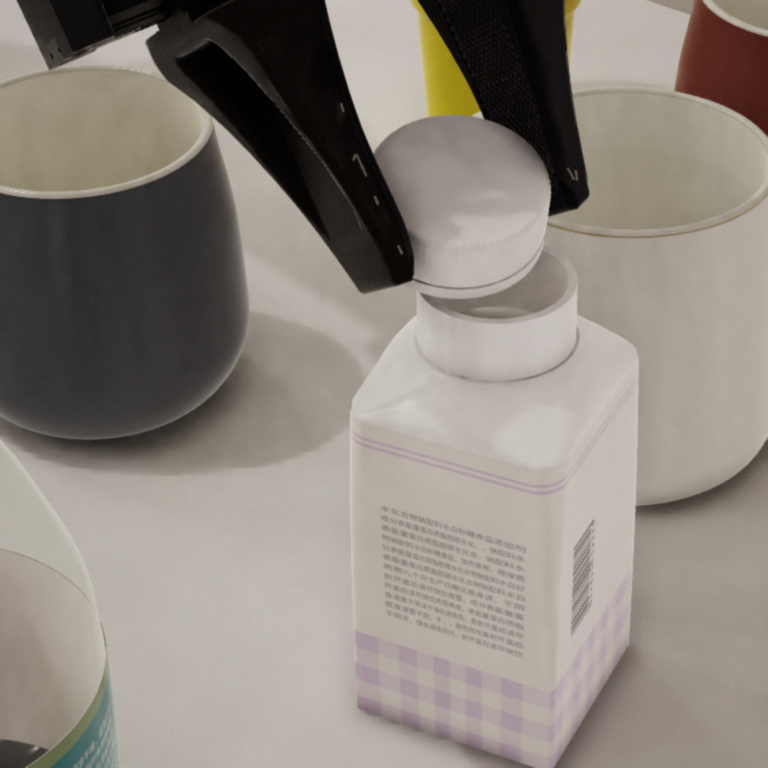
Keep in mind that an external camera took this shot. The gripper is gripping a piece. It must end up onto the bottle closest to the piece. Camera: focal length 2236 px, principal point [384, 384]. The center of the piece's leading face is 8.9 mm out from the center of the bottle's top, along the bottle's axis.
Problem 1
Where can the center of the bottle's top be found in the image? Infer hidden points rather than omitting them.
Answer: [496, 279]

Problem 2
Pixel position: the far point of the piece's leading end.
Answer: [455, 161]

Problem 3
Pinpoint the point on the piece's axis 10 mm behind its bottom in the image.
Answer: [456, 198]

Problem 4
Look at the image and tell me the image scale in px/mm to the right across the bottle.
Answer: 4.4

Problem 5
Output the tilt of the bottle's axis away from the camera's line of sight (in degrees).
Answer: 57°

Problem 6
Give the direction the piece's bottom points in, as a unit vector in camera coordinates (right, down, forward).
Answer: [-0.06, 0.61, 0.79]

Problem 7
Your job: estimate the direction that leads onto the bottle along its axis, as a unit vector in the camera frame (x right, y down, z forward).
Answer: [0.03, 0.82, 0.58]

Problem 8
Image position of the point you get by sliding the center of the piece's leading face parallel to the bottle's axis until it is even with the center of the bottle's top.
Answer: [453, 261]

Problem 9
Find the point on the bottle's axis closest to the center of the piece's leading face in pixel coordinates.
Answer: [497, 245]

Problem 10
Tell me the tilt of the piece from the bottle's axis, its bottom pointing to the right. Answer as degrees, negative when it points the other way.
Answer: -5

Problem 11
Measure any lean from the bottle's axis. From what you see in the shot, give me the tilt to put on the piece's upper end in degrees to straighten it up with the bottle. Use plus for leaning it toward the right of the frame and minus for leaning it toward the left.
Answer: -5°

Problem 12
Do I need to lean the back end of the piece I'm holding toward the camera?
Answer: No.

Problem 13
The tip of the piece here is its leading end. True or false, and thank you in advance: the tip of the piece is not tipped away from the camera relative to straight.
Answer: False

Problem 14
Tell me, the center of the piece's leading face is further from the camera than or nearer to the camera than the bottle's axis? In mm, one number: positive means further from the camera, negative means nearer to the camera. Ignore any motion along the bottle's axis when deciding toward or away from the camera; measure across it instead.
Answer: 7.6
